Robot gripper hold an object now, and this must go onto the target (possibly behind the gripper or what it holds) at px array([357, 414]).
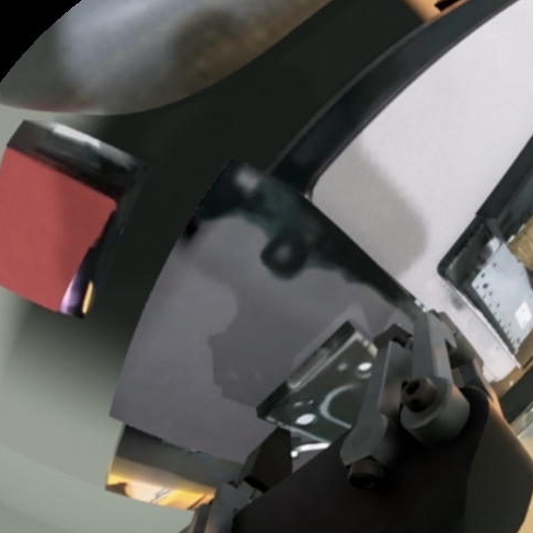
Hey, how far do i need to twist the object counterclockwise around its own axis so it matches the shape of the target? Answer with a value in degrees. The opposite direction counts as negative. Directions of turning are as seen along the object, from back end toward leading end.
2
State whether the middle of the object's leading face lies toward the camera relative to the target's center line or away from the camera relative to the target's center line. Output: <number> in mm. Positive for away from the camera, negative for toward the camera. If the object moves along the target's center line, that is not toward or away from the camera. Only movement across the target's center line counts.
-31
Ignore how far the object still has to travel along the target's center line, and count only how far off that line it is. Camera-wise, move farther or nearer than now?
Farther
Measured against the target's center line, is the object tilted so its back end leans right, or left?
right
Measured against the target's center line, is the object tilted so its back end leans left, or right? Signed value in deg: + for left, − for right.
-2
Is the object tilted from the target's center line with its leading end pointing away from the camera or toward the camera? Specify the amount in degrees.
5 degrees away
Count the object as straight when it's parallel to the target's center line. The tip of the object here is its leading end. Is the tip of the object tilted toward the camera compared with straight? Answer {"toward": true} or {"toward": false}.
{"toward": false}
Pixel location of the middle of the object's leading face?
(348, 399)
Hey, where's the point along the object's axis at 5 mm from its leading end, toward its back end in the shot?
(351, 404)
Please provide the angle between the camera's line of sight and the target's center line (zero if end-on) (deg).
58
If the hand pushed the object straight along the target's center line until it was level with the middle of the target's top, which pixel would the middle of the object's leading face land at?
(344, 392)
